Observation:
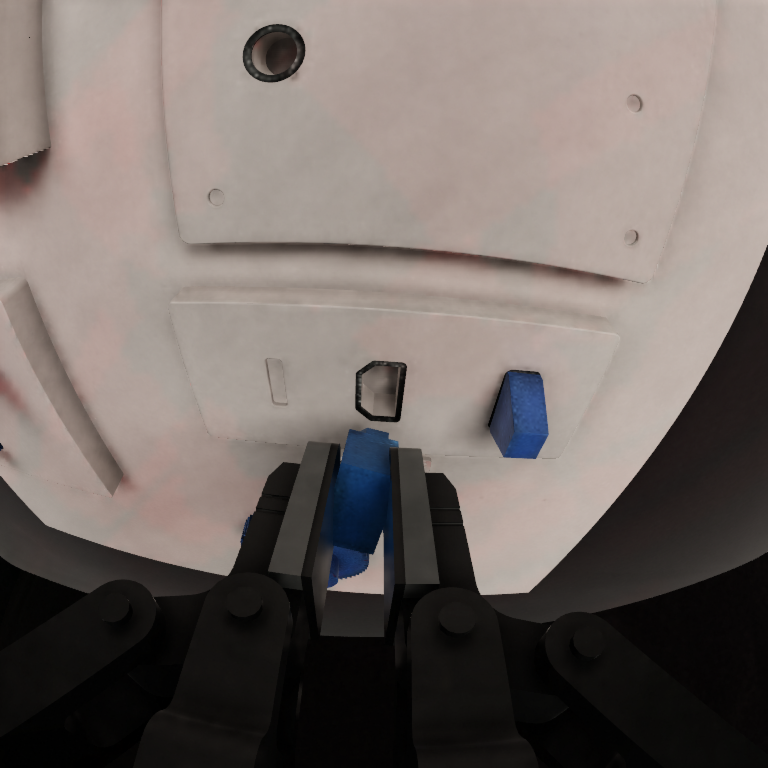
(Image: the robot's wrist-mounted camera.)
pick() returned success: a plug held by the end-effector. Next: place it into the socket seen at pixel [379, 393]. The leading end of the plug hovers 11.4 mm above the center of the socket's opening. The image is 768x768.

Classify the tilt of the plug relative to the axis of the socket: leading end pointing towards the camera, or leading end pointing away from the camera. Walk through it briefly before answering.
If it were straight, the plug would be seen about 52° from end-on
It's seen about 27° from end-on
Its back end leans 52 - 27 = 25° towards the camera, so its leading end points away from the camera
=> away
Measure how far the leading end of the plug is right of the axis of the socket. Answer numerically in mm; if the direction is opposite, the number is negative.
-2.4
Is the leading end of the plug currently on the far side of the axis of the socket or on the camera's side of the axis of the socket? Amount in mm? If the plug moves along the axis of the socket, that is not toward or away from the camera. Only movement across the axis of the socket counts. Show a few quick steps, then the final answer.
Leading end at (365, 456), socket at (379, 393)
Gap along the axis ≈ 11.4 mm
Pushed straight in, it lands at (368, 425)
Its miss has a component of 33.3 px away from the camera
Scale that way ≈ 2.57 px/mm
Offset = 33.3 / 2.57 = 13.0 mm
=> far side, 13.0 mm
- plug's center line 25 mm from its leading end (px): (359, 508)
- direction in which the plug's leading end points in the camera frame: [0.00, -0.28, 0.96]
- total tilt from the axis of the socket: 25 degrees
